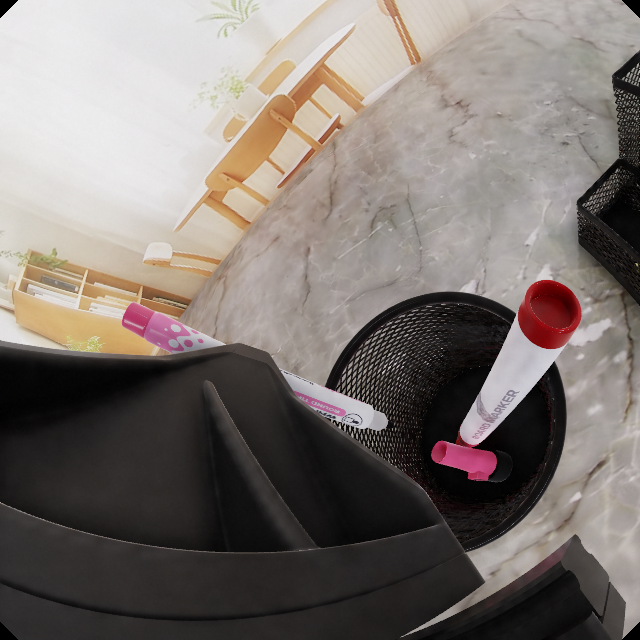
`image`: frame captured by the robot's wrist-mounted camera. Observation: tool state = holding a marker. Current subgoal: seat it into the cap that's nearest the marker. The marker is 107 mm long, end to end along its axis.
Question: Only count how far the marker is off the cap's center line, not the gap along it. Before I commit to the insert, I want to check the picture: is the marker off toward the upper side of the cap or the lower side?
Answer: It's off toward the upper side in the picture.
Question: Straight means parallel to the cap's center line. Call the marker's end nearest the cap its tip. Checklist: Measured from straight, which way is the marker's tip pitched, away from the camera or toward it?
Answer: The tip is pitched 8.0° away from the camera.
